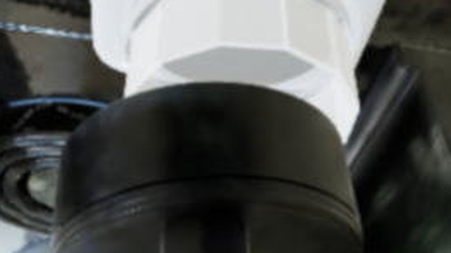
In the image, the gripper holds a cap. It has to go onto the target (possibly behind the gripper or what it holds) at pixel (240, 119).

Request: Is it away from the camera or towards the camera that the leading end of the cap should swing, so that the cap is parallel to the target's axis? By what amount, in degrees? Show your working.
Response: If it were straight, the cap would be seen about 59° from end-on
It's seen about 60° from end-on
Its back end leans 60 - 59 = 1° away from the camera, so its leading end points towards the camera
Answer: Away, 1°

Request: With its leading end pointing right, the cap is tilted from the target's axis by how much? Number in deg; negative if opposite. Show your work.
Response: Leading end at (202, 164)
10 mm back along its center line: (205, 211)
If it were straight, that would be at (200, 211)
The difference has a component of 4.6 px right
At about 5.35 px/mm, that's 4.6 / 5.35 = 0.9 mm
Its back end leans asin(0.9 / 10) = 5° that way, so its leading end points left
Answer: -5
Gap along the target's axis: 11.0 mm
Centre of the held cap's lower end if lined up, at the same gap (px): (240, 165)
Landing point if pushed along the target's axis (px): (204, 118)
